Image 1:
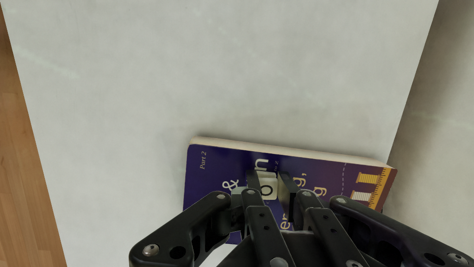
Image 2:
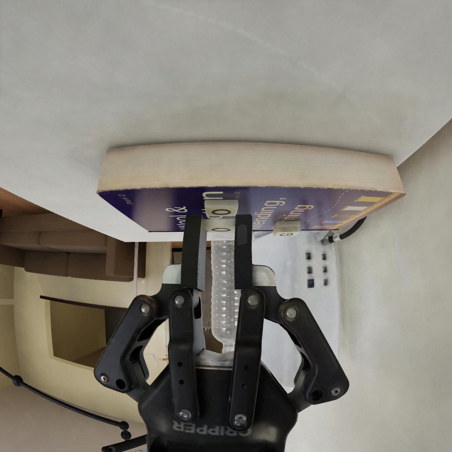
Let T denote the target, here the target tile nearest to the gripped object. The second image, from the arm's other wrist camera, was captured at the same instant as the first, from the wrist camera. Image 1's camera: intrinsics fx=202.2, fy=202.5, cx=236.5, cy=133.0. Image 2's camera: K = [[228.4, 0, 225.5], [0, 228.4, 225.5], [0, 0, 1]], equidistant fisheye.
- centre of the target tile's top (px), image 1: [264, 183]
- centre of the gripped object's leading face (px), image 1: [265, 187]
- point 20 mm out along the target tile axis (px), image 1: [268, 197]
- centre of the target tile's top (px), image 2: [221, 212]
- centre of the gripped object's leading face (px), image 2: [221, 222]
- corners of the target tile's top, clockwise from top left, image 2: [204, 207], [238, 206], [236, 216], [206, 216]
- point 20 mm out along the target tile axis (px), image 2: [221, 245]
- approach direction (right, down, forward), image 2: [-0.02, -0.97, 0.24]
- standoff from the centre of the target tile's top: 6 mm
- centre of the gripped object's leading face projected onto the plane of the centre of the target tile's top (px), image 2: [221, 212]
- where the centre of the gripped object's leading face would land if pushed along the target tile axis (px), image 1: [264, 183]
